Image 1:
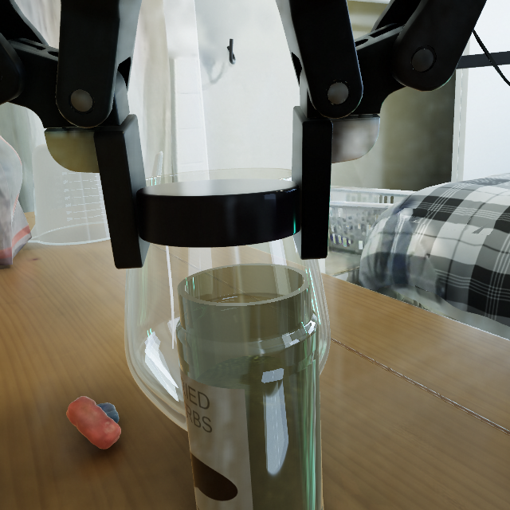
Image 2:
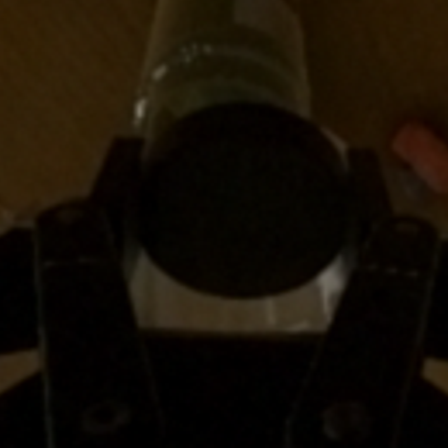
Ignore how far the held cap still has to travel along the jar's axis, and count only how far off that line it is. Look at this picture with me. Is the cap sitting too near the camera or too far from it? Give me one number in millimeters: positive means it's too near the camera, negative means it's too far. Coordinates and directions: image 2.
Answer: +2.0 mm

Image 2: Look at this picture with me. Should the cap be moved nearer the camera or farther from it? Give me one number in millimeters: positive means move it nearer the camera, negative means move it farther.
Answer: -2.0 mm

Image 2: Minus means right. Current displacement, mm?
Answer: -5.4 mm

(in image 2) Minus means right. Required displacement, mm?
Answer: 5.4 mm

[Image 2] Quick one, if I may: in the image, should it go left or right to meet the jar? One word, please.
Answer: left
